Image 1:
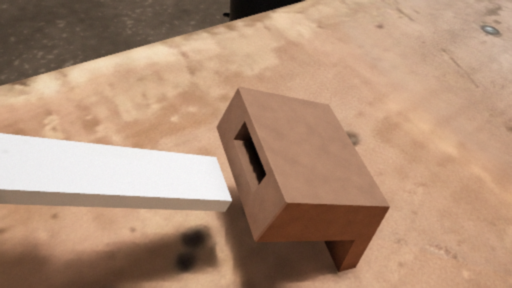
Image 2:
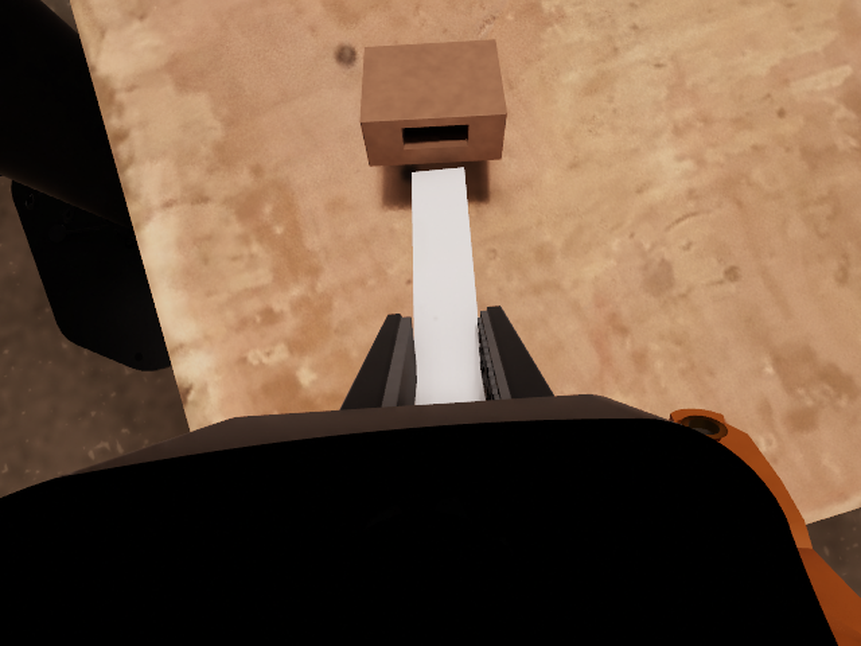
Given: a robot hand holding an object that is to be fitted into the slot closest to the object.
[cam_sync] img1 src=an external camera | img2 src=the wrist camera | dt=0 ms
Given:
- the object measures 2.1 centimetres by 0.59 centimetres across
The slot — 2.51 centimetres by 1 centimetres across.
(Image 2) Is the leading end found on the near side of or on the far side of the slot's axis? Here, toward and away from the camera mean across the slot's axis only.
far side
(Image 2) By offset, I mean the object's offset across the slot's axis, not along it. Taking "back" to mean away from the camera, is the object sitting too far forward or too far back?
too far back
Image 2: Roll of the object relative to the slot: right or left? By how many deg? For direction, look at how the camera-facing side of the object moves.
3 deg left
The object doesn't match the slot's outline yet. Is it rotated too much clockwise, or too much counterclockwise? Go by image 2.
It's rotated too much counterclockwise.
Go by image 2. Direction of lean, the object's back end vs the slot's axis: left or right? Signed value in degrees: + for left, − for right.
0
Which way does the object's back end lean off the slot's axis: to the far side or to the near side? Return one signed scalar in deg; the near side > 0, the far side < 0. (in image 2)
1
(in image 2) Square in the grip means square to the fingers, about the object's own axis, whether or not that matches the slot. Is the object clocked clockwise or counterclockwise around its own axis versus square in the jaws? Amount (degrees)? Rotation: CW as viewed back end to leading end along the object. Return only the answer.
1 deg counterclockwise
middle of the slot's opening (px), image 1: (248, 155)
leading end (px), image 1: (220, 183)
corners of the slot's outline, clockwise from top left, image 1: (244, 120), (266, 174), (252, 193), (233, 139)
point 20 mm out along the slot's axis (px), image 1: (195, 150)
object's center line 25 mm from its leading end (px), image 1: (153, 178)
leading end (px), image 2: (438, 175)
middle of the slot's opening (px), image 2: (435, 137)
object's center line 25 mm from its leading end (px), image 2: (440, 223)
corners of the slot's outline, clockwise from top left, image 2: (401, 128), (468, 124), (468, 146), (403, 149)
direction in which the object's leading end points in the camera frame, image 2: [-0.03, -0.88, 0.48]
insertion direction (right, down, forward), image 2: [-0.03, -0.89, 0.46]
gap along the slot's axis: 4.5 mm
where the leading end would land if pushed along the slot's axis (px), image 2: (438, 167)
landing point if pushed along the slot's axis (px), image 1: (231, 184)
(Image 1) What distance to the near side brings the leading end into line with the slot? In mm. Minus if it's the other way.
10.7
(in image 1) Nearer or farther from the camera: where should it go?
nearer
